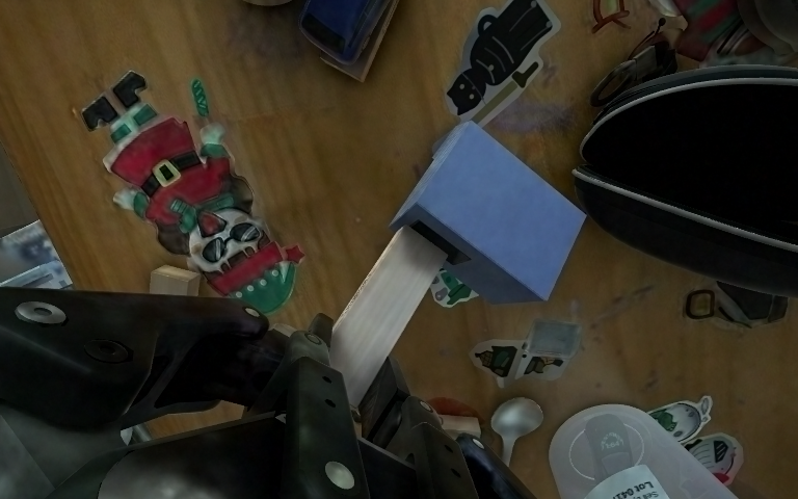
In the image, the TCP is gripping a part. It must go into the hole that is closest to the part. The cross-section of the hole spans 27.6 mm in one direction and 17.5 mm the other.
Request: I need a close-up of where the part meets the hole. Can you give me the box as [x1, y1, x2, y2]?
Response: [320, 190, 550, 420]
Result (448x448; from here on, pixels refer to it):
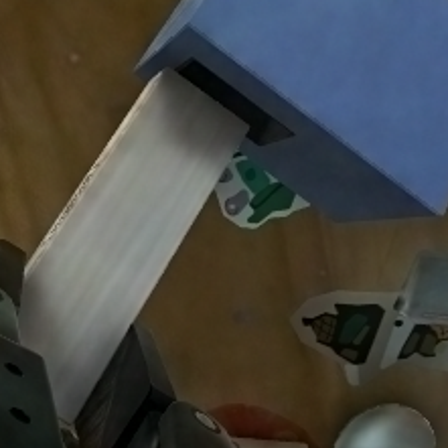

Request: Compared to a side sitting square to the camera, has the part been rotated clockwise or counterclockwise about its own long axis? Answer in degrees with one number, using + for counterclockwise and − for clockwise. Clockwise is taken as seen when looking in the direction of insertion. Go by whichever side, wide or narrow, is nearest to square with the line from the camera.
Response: -10

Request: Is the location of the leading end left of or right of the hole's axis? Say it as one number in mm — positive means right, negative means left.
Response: -6.0

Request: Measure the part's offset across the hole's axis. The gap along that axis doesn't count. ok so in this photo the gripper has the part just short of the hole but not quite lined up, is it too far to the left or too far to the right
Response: too far to the left

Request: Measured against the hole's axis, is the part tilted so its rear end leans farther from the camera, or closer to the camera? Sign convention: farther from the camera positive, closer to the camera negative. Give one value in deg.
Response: 1

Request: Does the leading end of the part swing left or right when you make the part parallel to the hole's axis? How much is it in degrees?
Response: 0°

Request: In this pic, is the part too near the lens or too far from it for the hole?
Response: Too far

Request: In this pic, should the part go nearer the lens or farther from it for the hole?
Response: Nearer
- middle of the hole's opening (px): (227, 104)
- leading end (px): (199, 101)
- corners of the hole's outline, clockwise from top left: (169, 78), (194, 60), (291, 132), (257, 144)
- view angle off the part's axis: 69°
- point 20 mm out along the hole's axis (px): (184, 174)
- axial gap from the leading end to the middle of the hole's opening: 1.3 mm
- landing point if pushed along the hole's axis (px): (202, 97)
